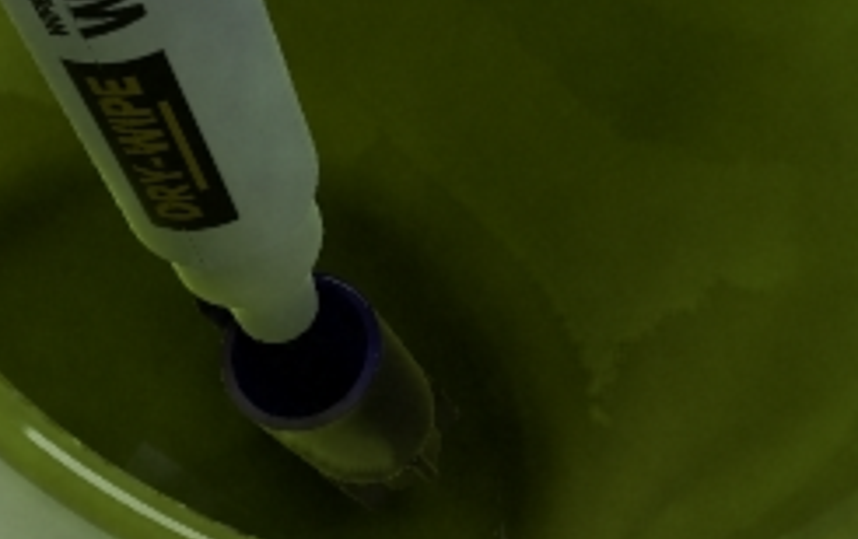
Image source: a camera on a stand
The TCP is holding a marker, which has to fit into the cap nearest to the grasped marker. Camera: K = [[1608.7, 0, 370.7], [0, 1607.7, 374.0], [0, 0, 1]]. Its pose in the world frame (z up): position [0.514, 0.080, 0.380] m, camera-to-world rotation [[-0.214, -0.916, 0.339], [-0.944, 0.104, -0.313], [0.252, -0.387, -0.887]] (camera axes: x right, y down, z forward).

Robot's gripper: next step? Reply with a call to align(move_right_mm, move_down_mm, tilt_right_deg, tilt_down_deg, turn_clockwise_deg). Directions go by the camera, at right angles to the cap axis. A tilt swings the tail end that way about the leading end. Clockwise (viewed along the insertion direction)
align(-0.2, 0.0, -6, 8, 0)
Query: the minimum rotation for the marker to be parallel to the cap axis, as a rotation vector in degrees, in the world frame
[-8, -5, 3]
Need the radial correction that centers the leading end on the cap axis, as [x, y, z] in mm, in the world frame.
[0.1, 0.2, -0.1]
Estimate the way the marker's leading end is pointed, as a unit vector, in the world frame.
[-0.10, -0.38, -0.92]
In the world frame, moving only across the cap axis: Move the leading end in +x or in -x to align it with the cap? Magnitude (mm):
0 mm
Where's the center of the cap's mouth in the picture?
[298, 349]
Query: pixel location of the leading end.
[294, 342]
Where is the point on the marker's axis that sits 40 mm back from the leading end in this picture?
[179, 93]
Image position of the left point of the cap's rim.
[230, 355]
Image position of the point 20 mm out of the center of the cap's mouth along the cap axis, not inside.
[223, 276]
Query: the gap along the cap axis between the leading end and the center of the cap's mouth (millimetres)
2 mm
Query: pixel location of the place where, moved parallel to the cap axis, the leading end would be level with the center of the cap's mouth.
[301, 349]
